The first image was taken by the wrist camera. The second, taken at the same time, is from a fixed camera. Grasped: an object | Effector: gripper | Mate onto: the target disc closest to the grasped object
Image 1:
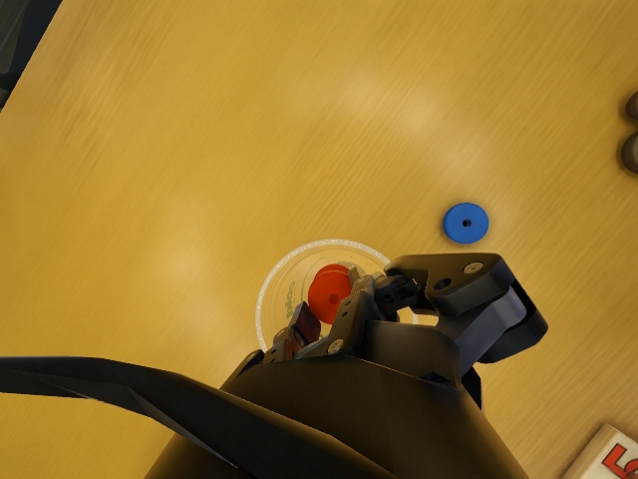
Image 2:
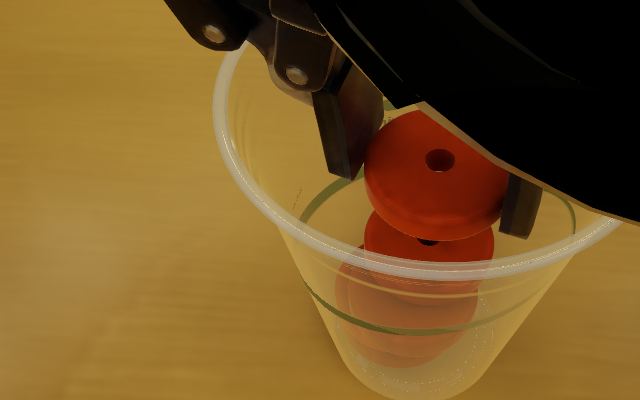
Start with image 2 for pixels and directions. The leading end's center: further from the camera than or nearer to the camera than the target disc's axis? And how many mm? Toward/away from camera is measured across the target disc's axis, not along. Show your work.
Leading end at [437, 182], target disc at [429, 234]
Gap along the axis ≈ 28.4 mm
Pushed straight on, it lands at [430, 244]
Its miss has a component of 9.1 px nearer to the camera
Scale that way ≈ 2.83 px/mm
Offset = 9.1 / 2.83 = 3.2 mm
Answer: nearer, 3.2 mm

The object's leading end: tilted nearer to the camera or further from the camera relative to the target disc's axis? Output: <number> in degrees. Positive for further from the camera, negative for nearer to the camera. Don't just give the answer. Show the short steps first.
Leading end at [437, 182]
10 mm back along its center line: [440, 157]
If it were straight, that would be at [440, 157]
The difference has a component of 0.4 px nearer to the camera
At about 3.05 px/mm, that's 0.4 / 3.05 = 0.1 mm
Its tail end leans asin(0.1 / 10) = 1° that way, so its leading end points further from the camera
Answer: +1

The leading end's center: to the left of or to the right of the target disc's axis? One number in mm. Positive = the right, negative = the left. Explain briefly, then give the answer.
Leading end at [437, 182], target disc at [429, 234]
Gap along the axis ≈ 28.4 mm
Pushed straight on, it lands at [430, 244]
Its miss has a component of 2.8 px to the right
Scale that way ≈ 3.48 px/mm
Offset = 2.8 / 3.48 = 0.8 mm
Answer: +0.8
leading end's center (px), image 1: [334, 295]
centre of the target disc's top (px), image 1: [334, 286]
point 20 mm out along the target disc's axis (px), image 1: [331, 291]
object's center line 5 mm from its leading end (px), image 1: [334, 297]
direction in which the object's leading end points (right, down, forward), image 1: [0.15, -0.01, 0.99]
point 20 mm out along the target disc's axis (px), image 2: [433, 192]
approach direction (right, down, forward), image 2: [0.05, 0.61, 0.79]
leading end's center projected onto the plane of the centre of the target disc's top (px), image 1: [337, 288]

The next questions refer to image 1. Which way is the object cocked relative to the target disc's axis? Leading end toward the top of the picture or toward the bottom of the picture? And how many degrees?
up, 1°

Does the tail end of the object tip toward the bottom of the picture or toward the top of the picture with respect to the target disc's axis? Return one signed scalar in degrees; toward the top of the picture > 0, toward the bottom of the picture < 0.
-1
